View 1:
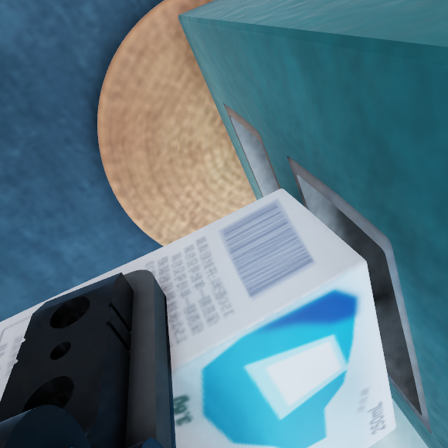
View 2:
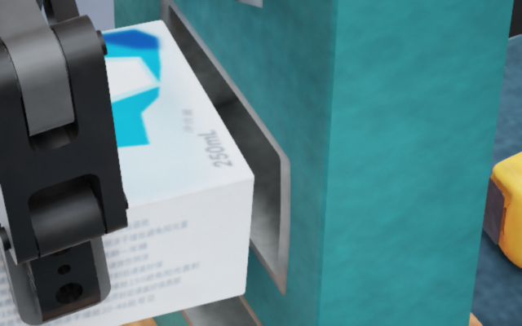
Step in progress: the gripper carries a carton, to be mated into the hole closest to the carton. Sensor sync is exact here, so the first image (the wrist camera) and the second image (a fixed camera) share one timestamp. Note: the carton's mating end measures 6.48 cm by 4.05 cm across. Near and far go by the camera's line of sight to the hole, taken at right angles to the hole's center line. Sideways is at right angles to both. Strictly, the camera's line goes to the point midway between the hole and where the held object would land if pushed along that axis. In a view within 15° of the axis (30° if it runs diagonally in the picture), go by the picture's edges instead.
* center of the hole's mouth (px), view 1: (359, 296)
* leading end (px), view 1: (340, 307)
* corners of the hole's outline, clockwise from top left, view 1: (295, 171), (386, 250), (423, 419), (346, 319)
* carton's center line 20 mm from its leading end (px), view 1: (277, 344)
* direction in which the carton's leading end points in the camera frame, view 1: [0.88, -0.42, 0.24]
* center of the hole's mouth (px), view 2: (221, 137)
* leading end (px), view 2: (204, 152)
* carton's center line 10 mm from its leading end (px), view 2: (166, 161)
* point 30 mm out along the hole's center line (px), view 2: (111, 172)
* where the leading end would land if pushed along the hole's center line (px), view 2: (225, 146)
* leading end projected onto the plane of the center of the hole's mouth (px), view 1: (358, 297)
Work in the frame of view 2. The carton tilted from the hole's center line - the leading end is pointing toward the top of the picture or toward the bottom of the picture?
down
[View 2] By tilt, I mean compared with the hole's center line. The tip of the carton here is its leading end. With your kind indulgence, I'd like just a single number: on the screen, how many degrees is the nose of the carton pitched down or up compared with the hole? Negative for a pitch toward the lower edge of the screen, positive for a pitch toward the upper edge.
-5°
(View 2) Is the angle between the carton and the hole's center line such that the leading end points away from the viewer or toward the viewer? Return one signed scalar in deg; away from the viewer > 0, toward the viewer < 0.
-1
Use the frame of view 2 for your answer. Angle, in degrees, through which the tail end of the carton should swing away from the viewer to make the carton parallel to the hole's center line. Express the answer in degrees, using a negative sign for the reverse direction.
-1
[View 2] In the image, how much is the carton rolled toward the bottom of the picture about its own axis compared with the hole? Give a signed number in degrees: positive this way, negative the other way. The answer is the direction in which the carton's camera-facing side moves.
0
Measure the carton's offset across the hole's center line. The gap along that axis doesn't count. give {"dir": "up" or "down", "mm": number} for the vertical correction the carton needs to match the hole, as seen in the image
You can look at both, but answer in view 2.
{"dir": "up", "mm": 2.3}
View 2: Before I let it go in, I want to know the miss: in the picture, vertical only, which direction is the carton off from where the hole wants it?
Down
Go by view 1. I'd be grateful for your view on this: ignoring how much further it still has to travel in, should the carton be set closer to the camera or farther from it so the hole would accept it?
closer
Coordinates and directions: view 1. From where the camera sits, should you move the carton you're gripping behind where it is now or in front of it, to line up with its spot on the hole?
In front
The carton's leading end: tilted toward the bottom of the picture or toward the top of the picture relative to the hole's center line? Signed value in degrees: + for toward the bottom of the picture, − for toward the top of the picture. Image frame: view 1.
0
